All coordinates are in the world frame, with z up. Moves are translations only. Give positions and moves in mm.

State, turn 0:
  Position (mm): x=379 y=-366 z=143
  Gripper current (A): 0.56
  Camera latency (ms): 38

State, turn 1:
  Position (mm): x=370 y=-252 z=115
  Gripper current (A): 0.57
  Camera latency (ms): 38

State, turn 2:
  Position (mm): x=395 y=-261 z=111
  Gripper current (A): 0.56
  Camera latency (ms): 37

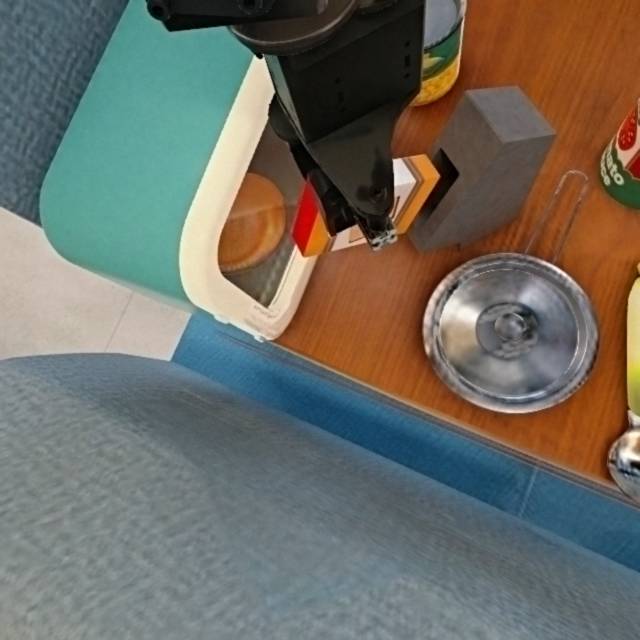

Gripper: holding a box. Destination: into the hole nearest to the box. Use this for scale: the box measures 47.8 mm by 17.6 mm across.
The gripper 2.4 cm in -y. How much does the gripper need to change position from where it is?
x=0 y=-24 z=0
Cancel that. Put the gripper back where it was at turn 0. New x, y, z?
x=379 y=-366 z=143
